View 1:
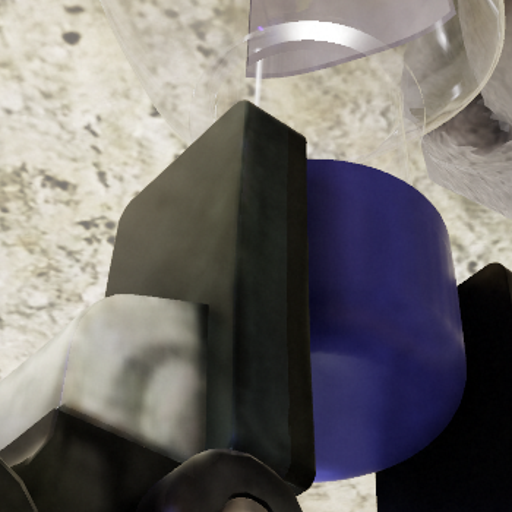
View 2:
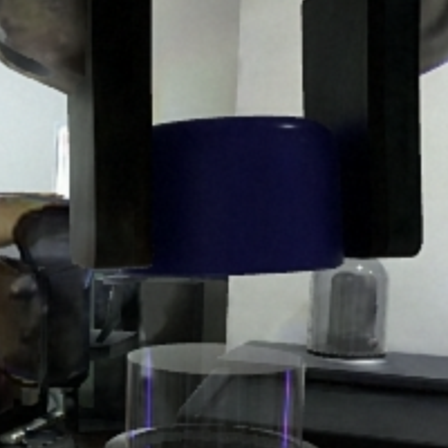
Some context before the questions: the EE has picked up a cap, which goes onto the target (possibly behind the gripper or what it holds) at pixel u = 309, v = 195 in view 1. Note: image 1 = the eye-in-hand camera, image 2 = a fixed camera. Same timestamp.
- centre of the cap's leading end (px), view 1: (310, 257)
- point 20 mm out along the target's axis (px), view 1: (311, 320)
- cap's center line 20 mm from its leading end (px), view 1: (313, 417)
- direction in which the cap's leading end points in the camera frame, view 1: [-0.05, -0.63, 0.77]
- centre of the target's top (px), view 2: (215, 357)
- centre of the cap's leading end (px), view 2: (230, 270)
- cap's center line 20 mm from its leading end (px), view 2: (225, 126)
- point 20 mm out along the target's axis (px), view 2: (220, 217)
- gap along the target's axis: 12.6 mm
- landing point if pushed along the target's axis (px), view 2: (226, 358)
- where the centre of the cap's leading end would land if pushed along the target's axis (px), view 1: (309, 183)
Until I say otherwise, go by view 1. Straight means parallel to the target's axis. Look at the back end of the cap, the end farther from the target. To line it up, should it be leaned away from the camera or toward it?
Toward it
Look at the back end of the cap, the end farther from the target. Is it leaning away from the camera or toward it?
Away
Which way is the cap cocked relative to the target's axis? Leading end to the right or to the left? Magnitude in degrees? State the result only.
0 degrees
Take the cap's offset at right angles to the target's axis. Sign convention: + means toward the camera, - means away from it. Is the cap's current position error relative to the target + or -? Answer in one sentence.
The error is +.
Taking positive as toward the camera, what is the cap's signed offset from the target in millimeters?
+1.9 mm
